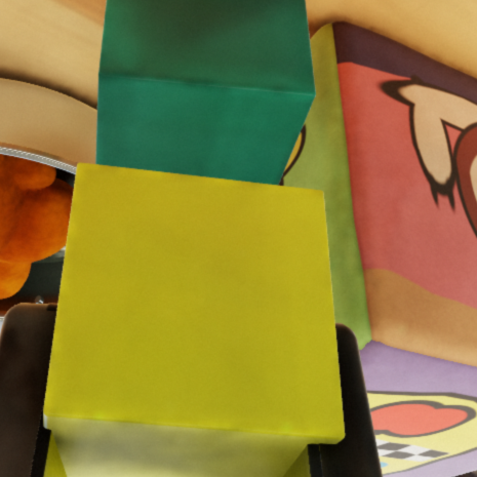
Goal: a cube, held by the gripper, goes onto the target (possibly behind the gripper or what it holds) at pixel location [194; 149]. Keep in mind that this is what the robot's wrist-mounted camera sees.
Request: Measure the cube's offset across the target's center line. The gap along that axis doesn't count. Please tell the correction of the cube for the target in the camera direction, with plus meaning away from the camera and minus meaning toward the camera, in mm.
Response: +3.6 mm
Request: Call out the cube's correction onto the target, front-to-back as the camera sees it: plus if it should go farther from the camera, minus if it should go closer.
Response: +3.6 mm
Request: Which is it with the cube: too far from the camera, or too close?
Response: Too close to the camera, 3.6 mm.
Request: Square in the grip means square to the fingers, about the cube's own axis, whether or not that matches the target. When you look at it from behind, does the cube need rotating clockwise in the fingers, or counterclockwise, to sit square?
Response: counterclockwise
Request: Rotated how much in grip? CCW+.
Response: -5.7°
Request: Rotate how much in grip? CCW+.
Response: +5.7°
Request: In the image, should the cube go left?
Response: No
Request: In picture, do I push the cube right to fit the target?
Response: Yes
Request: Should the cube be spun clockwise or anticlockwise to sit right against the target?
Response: anticlockwise
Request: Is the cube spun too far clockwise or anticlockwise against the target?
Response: clockwise
